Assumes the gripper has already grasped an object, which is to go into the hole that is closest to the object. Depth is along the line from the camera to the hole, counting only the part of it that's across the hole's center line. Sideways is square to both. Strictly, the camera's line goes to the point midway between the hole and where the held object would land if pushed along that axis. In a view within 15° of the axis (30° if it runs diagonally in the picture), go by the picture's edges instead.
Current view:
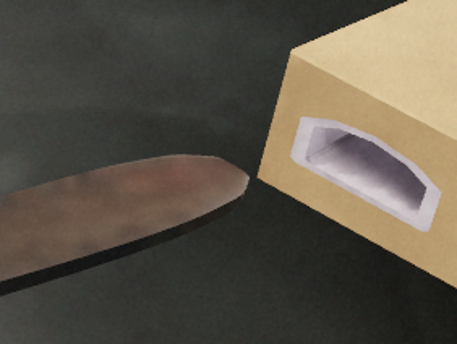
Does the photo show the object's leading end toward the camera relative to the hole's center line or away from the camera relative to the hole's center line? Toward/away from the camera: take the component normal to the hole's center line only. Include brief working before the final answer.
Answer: Leading end at x=228, y=171, hole at x=366, y=166
Gap along the axis ≈ 10.4 mm
Pushed straight in, it lands at x=285, y=141
Its miss has a component of 57.2 px away from the camera
Scale that way ≈ 7.21 px/mm
Offset = 57.2 / 7.21 = 7.9 mm
=> Away
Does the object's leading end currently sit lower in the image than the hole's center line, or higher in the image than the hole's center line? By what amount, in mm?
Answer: 6.8 mm higher
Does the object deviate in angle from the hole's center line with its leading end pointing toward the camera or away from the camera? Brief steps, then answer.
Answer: If it were straight, the object would be seen about 42° from end-on
It's seen about 34° from end-on
Its back end leans 42 - 34 = 8° toward the camera, so its leading end points away from the camera
=> Away
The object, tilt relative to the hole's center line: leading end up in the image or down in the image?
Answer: Down
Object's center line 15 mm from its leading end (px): x=139, y=198
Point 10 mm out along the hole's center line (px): x=316, y=197
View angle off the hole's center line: 37°
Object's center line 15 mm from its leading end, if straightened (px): x=132, y=221
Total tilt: 10°
